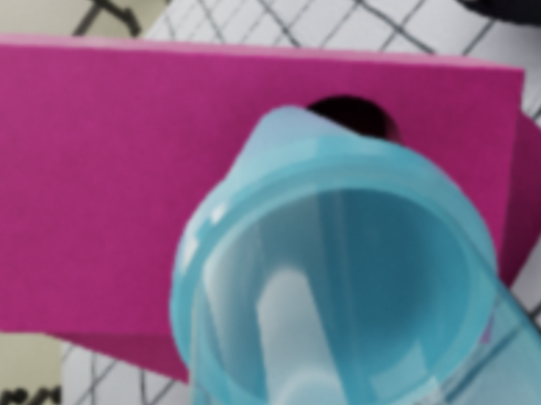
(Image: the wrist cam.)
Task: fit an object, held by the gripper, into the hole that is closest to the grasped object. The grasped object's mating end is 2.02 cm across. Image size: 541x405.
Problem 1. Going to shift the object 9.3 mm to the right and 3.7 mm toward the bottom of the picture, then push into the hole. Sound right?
Not yet. Swing the object's tail end 6° to the left and 11° toward the top of the picture, pivoting on its leading end. Then make that move, and push it straight in.

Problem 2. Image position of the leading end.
(288, 137)

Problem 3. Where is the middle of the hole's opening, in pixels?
(343, 156)

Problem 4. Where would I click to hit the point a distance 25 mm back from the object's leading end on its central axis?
(309, 208)

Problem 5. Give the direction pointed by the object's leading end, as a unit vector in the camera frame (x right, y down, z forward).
[-0.15, -0.41, 0.90]

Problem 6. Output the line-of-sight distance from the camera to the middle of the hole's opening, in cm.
10.6 cm
